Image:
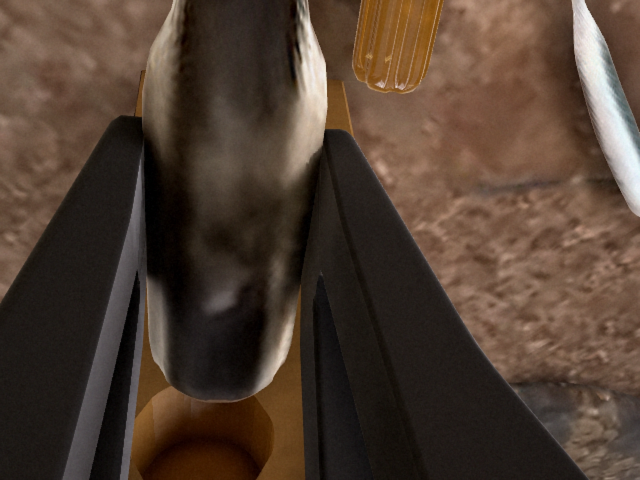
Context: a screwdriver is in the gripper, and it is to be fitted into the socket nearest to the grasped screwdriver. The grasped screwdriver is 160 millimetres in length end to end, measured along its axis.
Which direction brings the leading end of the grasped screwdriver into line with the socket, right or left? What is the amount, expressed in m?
0.002 m left
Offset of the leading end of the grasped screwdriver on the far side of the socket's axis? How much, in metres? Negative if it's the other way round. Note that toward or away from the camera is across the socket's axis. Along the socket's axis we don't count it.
0.000
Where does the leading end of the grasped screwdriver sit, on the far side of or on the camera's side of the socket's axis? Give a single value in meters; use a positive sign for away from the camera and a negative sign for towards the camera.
0.000
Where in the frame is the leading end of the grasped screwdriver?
(219, 362)
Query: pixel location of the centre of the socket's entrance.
(202, 436)
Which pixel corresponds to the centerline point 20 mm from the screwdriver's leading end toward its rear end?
(224, 256)
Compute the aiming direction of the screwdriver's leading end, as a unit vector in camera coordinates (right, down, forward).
[-0.12, 0.72, 0.68]
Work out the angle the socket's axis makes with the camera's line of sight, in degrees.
32
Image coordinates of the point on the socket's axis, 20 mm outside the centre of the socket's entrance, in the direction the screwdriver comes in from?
(203, 352)
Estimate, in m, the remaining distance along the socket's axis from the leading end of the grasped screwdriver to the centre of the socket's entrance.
0.017 m
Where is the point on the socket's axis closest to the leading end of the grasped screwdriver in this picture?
(203, 365)
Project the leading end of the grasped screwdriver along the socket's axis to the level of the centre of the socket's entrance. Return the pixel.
(217, 433)
